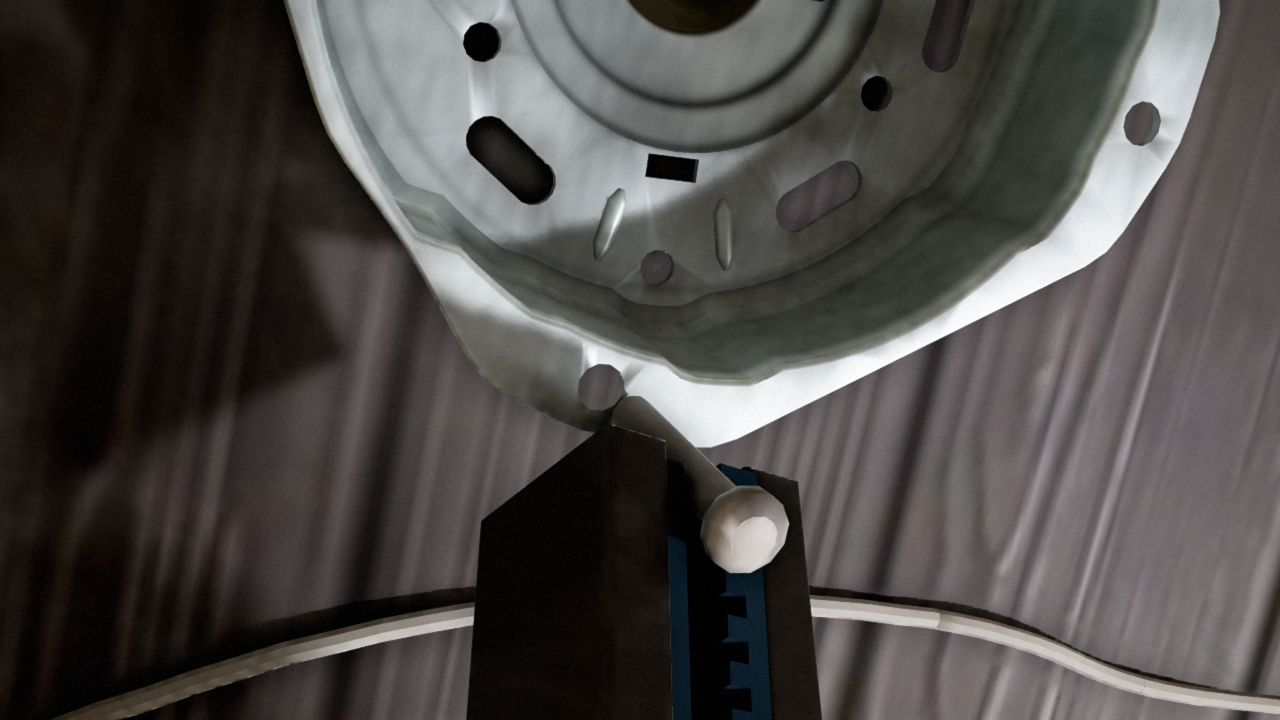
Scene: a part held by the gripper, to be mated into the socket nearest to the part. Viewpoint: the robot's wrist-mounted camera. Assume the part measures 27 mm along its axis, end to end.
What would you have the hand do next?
Tilt the part's back end 2° to the left and 7° toward the top of the picture, pivoting on its leading end. Move the part 2.4 mm to the left and 2.4 mm toward the top of the picture. Then slide it straight in.

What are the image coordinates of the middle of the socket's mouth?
(600, 387)

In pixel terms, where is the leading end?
(629, 413)

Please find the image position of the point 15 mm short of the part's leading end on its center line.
(692, 476)

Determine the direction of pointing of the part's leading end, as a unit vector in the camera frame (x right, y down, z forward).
[-0.37, -0.34, 0.86]

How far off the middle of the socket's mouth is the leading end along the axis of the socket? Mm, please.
1.7 mm

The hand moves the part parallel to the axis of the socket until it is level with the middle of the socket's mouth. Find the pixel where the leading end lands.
(623, 408)
